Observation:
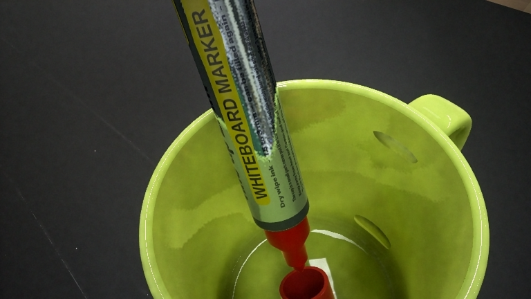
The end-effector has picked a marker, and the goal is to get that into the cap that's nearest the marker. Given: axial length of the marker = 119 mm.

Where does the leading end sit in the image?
x=300, y=271
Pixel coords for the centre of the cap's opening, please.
x=303, y=284
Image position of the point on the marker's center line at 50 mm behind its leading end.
x=261, y=148
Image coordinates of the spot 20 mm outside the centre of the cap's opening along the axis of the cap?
x=286, y=239
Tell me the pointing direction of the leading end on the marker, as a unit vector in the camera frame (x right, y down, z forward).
[0.27, 0.84, 0.48]
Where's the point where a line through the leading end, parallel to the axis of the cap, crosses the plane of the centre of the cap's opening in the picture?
x=306, y=286
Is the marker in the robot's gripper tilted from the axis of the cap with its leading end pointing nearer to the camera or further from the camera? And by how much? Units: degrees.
Further, 6°
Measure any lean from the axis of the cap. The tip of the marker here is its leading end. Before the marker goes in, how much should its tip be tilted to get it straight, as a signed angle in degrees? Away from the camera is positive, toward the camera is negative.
-6°
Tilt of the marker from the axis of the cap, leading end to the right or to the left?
Left
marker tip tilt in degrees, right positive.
-2
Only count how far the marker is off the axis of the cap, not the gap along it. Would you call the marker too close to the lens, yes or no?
Yes
